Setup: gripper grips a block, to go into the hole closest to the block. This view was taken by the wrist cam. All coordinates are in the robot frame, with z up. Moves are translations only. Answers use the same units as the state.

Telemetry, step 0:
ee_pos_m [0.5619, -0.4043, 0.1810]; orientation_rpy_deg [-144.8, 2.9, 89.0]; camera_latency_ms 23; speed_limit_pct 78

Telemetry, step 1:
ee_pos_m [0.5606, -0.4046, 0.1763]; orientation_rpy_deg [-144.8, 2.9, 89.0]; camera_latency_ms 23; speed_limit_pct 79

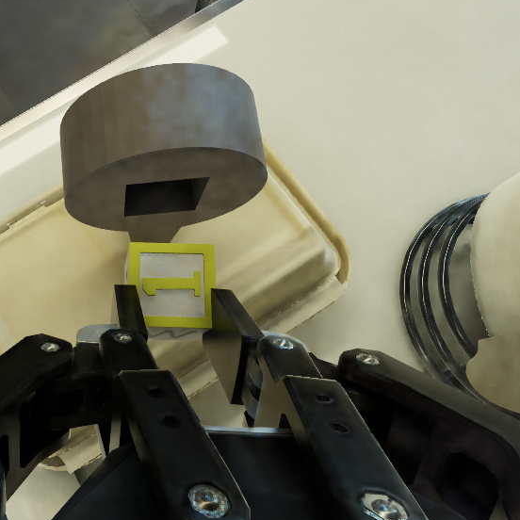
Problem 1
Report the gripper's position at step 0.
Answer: [0.5619, -0.4043, 0.1810]
